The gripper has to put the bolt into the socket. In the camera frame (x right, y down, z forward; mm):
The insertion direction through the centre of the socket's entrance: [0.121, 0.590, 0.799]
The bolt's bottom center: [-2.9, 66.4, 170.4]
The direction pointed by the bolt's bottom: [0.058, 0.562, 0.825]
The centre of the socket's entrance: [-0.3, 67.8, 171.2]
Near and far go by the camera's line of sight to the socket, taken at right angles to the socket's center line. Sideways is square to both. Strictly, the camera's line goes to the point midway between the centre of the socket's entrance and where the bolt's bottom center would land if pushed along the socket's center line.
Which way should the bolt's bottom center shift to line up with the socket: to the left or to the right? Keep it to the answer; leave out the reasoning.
Right
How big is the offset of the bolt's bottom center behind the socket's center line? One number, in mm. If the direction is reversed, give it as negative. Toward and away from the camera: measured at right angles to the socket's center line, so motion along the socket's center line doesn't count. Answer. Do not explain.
2
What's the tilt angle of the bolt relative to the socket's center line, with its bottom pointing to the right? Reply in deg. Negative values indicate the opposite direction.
-2.3
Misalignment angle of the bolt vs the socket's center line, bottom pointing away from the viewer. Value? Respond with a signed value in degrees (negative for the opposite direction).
3.5
